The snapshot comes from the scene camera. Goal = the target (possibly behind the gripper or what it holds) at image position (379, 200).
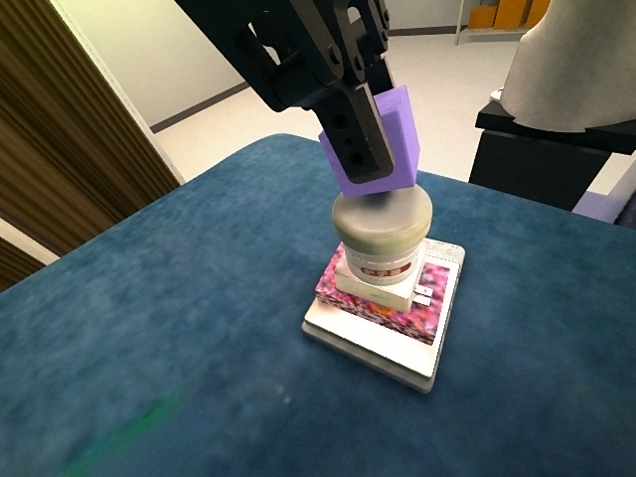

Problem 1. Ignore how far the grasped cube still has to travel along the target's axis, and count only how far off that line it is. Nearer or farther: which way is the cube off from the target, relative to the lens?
Farther
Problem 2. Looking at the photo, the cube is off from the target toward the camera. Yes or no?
No
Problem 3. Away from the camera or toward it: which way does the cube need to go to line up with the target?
toward
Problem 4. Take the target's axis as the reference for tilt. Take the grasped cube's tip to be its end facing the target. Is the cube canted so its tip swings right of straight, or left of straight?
Right
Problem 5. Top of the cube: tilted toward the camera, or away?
Away
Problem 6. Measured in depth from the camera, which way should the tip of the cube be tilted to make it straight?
Away from the camera
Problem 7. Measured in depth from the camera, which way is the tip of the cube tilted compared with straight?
Toward the camera
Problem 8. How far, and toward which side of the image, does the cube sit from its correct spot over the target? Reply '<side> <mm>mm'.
right 2.2mm
